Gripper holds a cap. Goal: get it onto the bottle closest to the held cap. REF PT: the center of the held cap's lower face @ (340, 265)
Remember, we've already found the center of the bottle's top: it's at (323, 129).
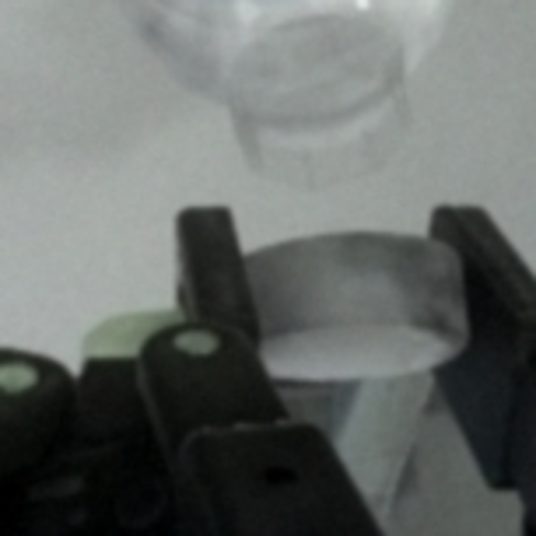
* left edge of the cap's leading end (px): (224, 275)
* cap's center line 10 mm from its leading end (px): (346, 342)
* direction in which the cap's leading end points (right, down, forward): [-0.02, -0.96, 0.29]
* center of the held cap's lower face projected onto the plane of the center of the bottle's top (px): (320, 153)
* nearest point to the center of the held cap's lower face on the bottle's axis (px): (344, 241)
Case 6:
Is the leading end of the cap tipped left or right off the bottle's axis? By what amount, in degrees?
right, 5°
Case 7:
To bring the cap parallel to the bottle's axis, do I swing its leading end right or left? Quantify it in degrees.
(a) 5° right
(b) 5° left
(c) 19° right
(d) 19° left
b
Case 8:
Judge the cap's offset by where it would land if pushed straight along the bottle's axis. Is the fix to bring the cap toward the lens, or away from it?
Toward the lens, 4 mm.
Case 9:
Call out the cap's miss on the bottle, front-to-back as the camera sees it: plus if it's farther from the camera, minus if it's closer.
+4 mm
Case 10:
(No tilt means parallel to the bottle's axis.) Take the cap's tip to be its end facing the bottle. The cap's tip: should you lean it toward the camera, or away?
away
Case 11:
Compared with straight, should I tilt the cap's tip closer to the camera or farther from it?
Farther from the camera.
